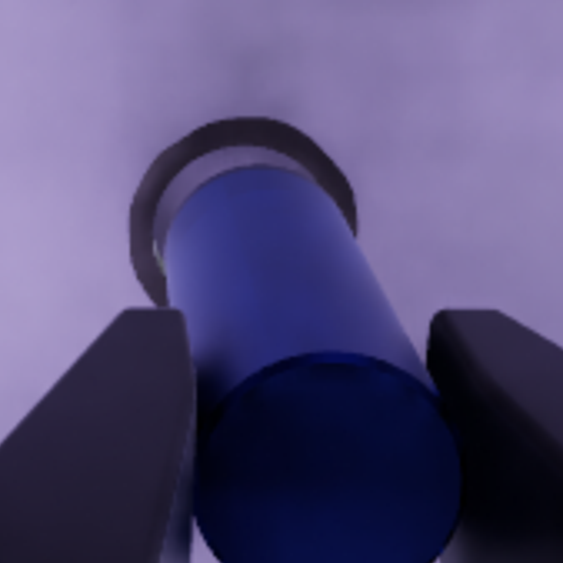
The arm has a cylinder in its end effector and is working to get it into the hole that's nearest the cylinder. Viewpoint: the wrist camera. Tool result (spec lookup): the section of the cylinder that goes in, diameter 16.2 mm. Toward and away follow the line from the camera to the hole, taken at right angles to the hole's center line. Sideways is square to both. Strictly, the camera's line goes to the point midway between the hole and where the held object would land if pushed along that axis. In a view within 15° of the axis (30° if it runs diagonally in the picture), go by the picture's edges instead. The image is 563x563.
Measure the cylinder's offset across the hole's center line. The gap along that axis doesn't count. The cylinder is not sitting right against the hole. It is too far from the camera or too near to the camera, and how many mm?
Too near to the camera, by 1.5 mm.
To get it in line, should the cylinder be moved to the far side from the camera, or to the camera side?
To the far side from the camera, 1.5 mm.
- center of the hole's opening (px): (242, 233)
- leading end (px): (256, 253)
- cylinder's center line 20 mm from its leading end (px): (278, 323)
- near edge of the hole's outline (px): (212, 150)
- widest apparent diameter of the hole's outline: 181 px
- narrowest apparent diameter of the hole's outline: 172 px
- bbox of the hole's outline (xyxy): [152, 145, 333, 319]
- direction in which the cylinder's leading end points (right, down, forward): [0.03, -0.23, 0.97]
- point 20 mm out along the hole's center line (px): (264, 295)
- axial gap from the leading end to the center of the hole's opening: 1.27 cm
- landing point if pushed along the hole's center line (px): (243, 217)
